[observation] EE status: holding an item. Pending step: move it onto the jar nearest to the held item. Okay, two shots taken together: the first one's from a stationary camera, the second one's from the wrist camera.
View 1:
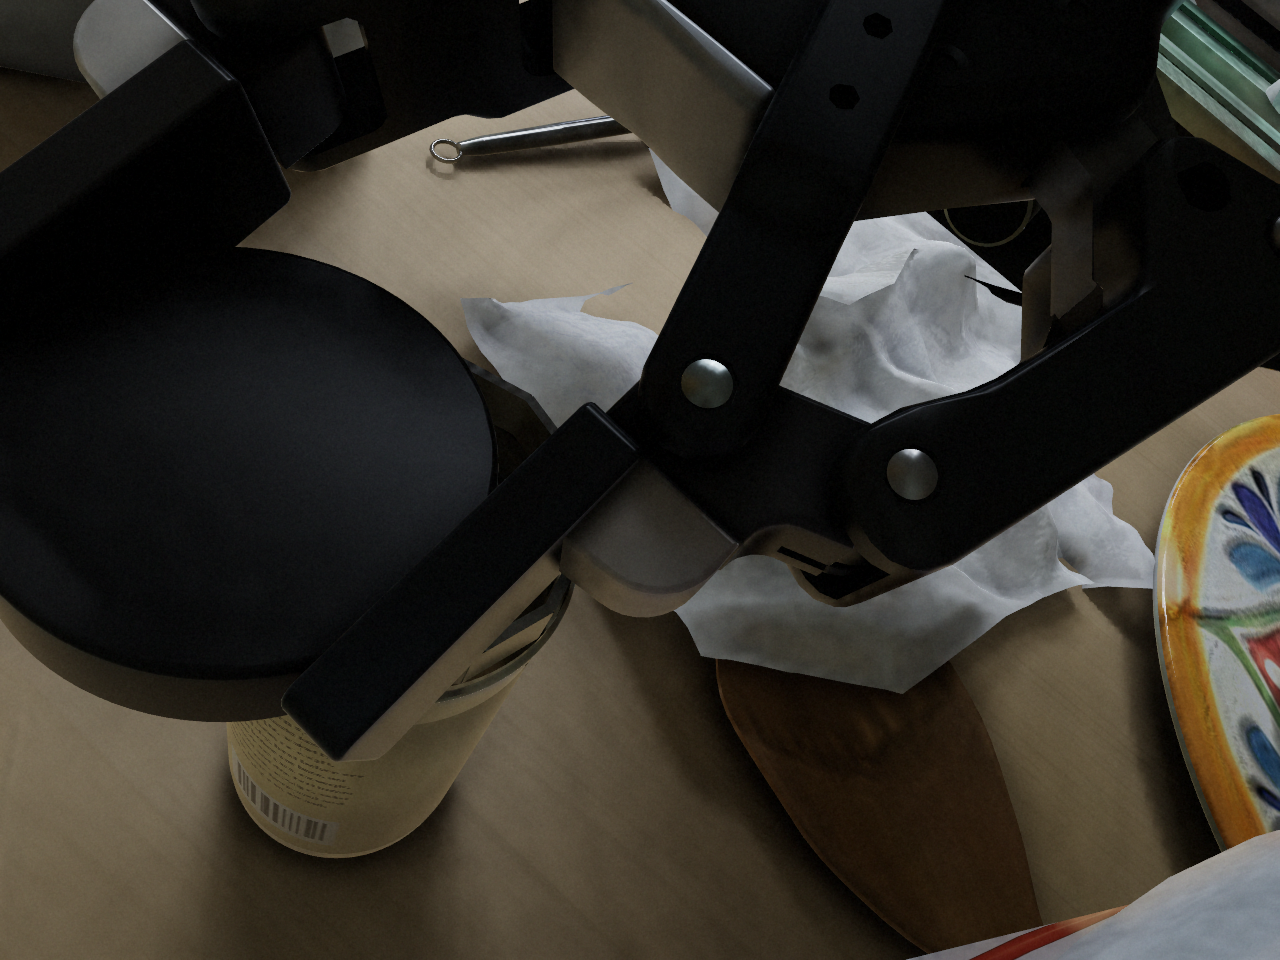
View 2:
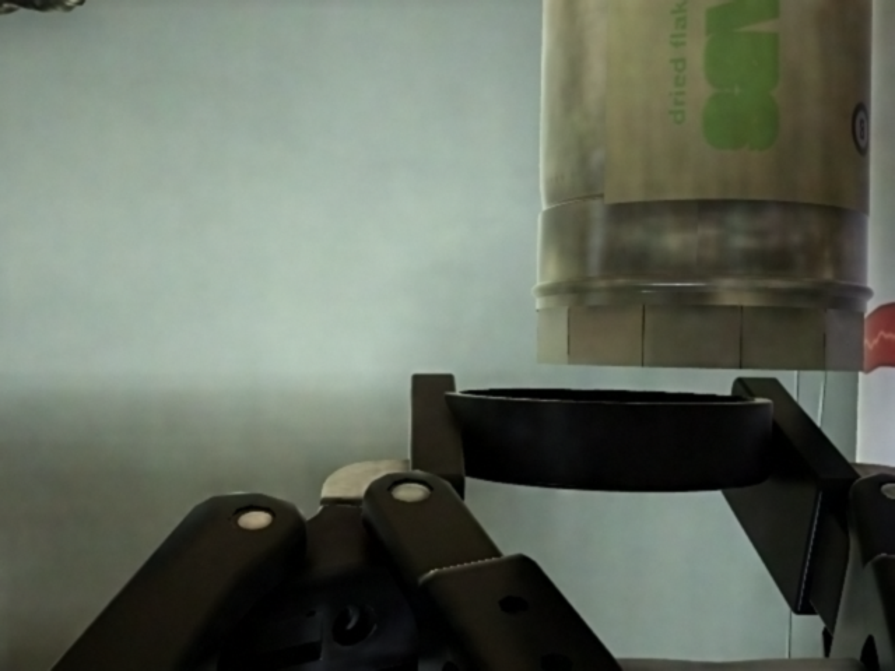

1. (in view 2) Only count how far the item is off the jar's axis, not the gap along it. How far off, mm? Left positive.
13.1 mm

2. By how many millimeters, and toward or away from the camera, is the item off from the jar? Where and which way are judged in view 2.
13.7 mm away from the camera.
